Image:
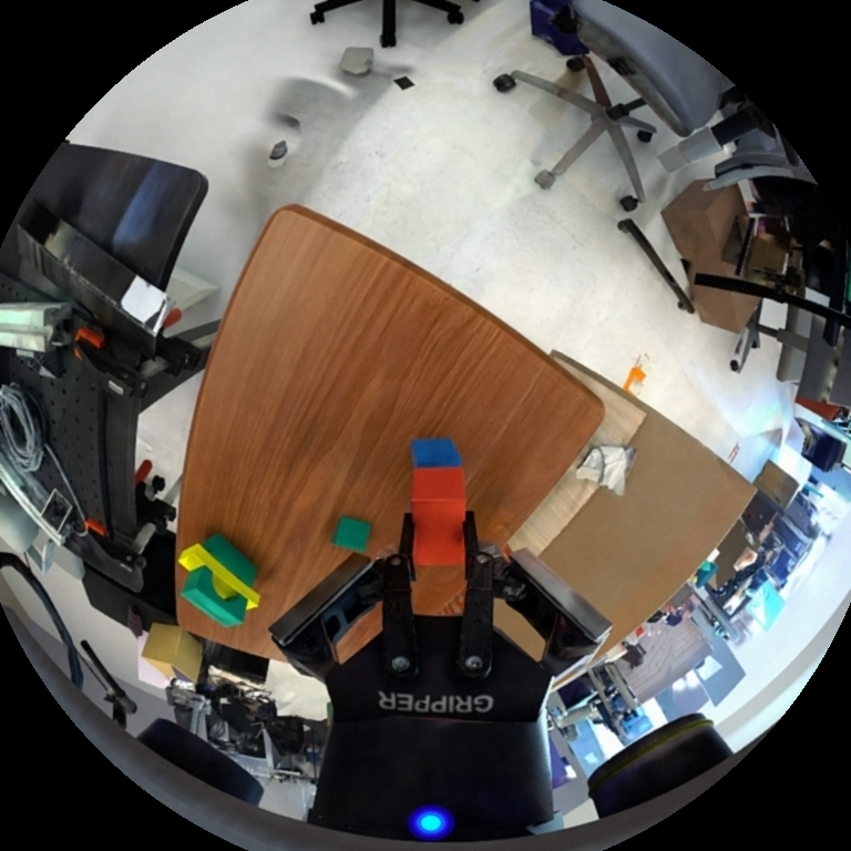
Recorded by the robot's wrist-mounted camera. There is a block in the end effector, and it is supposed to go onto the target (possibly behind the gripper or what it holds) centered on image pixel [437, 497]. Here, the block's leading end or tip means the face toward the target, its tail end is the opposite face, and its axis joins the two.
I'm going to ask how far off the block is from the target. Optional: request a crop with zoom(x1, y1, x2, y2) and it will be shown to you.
zoom(350, 420, 500, 570)
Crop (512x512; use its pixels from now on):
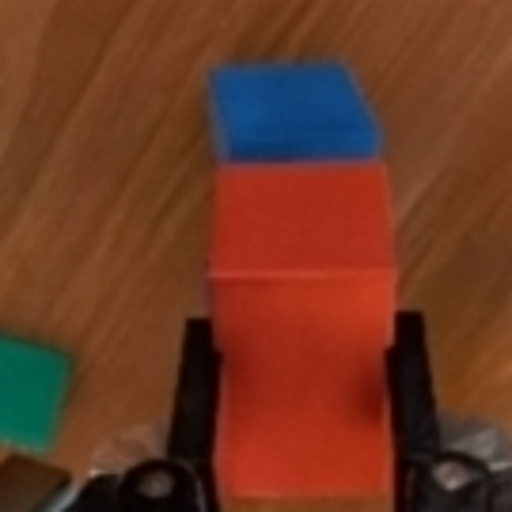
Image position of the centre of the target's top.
[298, 266]
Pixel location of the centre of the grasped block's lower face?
[304, 283]
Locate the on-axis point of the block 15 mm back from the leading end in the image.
[305, 339]
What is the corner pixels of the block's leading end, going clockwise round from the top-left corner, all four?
[216, 161], [384, 156], [378, 382], [238, 385]
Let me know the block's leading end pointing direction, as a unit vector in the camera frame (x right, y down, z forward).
[0.03, -0.50, 0.86]
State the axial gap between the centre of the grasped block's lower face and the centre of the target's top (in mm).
7.4
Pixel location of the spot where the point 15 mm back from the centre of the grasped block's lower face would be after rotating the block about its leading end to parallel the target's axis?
[322, 334]
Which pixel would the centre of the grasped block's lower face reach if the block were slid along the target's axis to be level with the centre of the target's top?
[297, 259]
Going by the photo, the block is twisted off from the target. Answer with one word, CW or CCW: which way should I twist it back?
CW
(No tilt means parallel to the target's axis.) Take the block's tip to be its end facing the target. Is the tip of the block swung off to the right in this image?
Yes.
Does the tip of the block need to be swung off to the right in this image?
No.
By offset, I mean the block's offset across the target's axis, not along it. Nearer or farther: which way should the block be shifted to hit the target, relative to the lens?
Farther
